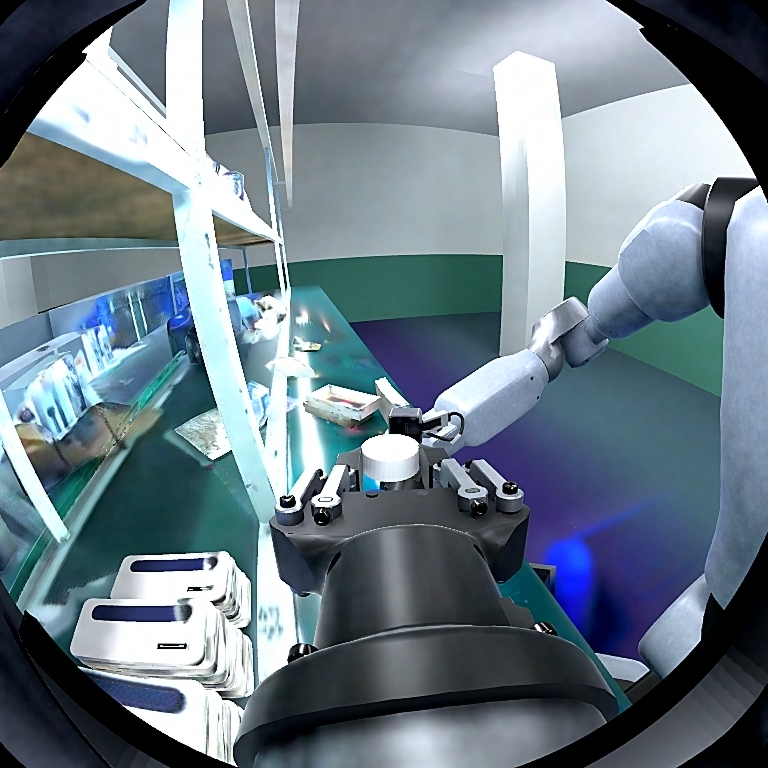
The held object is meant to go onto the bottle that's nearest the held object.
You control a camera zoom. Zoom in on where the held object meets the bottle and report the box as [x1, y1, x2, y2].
[340, 410, 470, 540]
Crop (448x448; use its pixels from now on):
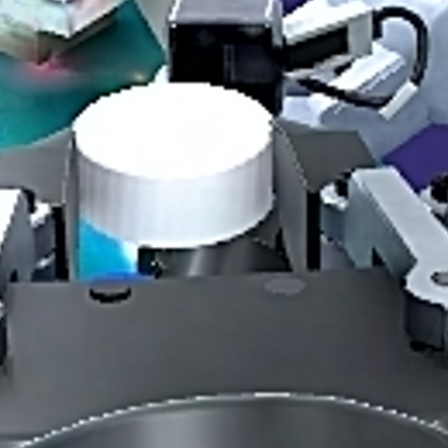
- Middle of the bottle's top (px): (118, 319)
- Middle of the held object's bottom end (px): (175, 196)
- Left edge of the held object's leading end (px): (75, 200)
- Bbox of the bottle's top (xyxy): [40, 271, 197, 372]
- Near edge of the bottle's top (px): (119, 372)
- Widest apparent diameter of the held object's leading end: 198 px
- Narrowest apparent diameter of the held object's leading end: 99 px
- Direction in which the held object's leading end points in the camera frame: [0.03, 0.96, 0.29]
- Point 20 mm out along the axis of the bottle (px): (112, 237)
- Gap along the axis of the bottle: 24.4 mm
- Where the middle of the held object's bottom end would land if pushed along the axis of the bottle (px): (178, 296)

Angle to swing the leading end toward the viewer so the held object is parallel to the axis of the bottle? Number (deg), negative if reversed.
-5

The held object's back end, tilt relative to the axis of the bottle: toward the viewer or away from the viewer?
Away

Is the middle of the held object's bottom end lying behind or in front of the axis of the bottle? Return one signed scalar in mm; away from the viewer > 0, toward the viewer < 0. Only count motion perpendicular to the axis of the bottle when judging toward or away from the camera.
6.1

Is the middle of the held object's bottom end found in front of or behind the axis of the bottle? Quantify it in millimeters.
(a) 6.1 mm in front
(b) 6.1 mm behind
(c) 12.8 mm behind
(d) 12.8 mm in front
b

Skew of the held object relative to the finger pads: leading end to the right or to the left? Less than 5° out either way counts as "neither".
neither
